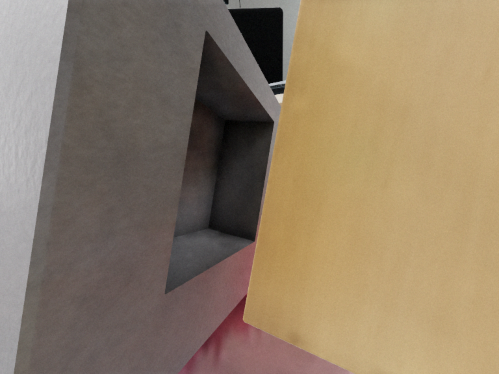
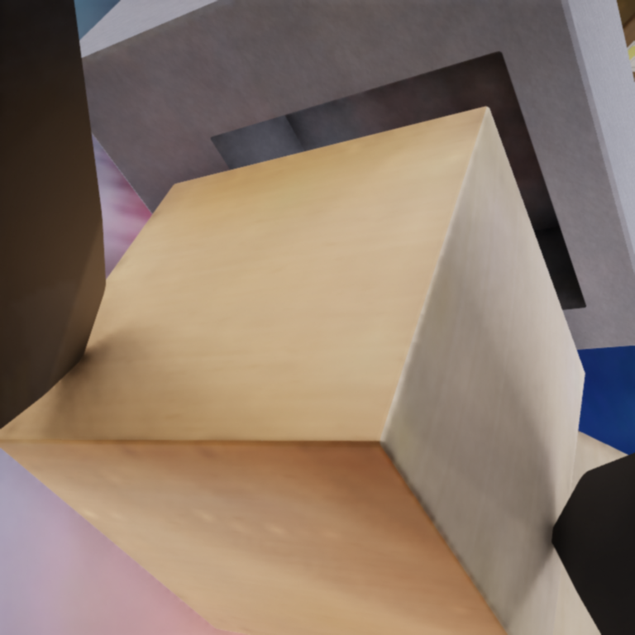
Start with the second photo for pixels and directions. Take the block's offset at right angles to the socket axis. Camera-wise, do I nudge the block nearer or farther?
farther
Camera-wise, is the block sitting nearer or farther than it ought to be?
nearer
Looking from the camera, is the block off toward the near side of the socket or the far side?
Near side
